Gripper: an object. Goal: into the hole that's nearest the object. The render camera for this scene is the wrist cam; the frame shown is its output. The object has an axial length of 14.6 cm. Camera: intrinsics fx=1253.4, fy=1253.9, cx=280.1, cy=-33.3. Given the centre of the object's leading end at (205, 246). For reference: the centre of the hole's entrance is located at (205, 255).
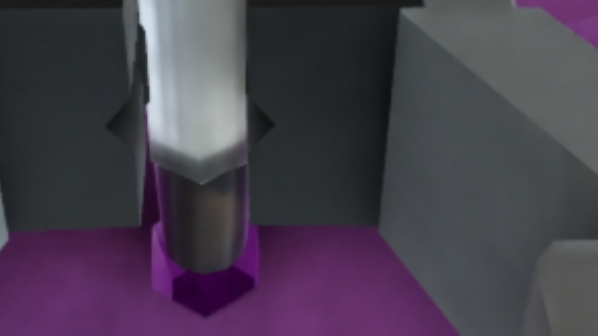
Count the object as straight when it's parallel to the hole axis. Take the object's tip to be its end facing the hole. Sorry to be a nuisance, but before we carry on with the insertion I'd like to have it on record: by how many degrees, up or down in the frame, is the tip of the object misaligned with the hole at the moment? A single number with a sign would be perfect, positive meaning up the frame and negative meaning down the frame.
-27°
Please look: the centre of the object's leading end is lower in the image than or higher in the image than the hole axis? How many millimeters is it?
0.1 mm higher
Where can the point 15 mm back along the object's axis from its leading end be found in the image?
(200, 120)
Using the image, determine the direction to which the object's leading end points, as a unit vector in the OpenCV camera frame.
[-0.02, 0.76, 0.66]
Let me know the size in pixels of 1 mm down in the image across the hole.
12.1
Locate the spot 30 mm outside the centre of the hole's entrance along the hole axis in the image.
(191, 175)
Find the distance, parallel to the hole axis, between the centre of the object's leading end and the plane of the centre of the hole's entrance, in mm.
Can't tell exactly when looking along the axis: probably 0 to 6 mm. A side view would settle it.
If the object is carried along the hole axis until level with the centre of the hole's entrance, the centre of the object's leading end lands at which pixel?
(206, 253)
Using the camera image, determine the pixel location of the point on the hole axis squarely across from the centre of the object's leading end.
(204, 247)
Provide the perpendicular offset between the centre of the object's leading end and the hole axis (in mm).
0.2
